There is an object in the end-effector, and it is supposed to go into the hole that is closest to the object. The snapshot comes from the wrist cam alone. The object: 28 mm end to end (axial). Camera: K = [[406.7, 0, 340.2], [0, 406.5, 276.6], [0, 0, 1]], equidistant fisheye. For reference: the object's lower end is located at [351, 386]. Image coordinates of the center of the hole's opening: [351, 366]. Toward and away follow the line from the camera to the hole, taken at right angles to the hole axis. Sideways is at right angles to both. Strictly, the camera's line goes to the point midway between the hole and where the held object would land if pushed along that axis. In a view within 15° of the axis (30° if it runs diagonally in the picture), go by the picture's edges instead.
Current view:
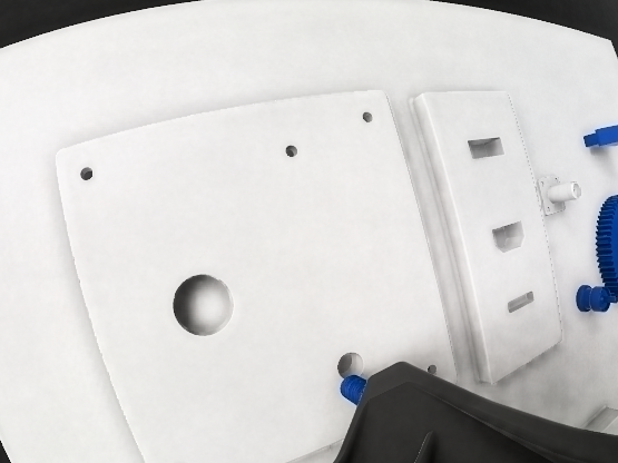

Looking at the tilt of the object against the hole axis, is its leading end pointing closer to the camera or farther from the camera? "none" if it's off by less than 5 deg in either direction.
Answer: none
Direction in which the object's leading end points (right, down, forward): [-0.39, -0.01, 0.92]
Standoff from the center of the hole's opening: 2.5 mm
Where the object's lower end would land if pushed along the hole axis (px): [348, 384]
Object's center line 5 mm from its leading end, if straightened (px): [358, 390]
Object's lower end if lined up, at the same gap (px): [354, 367]
